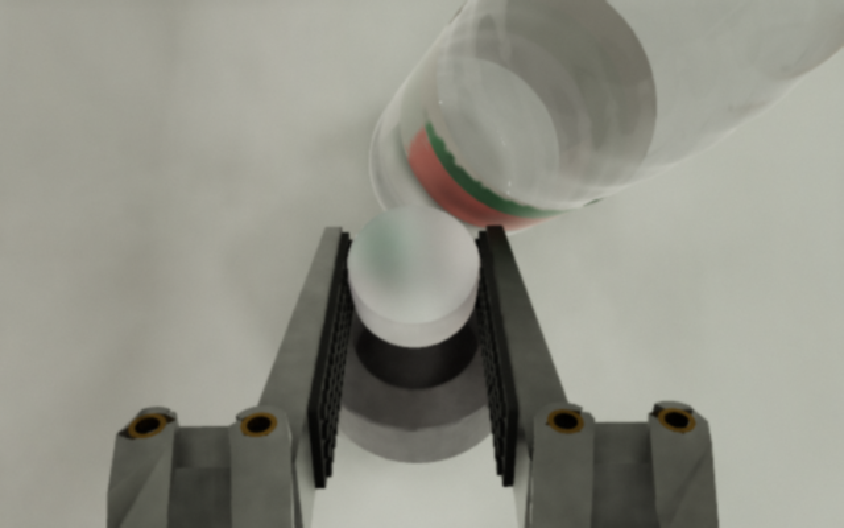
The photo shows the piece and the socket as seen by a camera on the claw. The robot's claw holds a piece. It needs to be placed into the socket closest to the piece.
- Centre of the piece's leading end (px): (414, 290)
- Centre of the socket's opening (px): (416, 331)
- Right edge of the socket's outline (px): (479, 328)
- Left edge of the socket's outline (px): (352, 334)
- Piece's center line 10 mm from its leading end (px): (414, 275)
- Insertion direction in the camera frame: [0.02, 0.59, 0.81]
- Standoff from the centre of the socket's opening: 17.9 mm
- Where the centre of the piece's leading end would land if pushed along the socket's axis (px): (416, 325)
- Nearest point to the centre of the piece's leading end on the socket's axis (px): (414, 296)
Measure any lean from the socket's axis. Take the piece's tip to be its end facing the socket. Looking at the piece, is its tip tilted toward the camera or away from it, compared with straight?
away
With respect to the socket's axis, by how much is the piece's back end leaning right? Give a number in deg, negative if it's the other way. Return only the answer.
0
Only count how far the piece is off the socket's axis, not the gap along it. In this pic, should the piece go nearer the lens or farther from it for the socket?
Nearer
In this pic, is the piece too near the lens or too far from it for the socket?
Too far
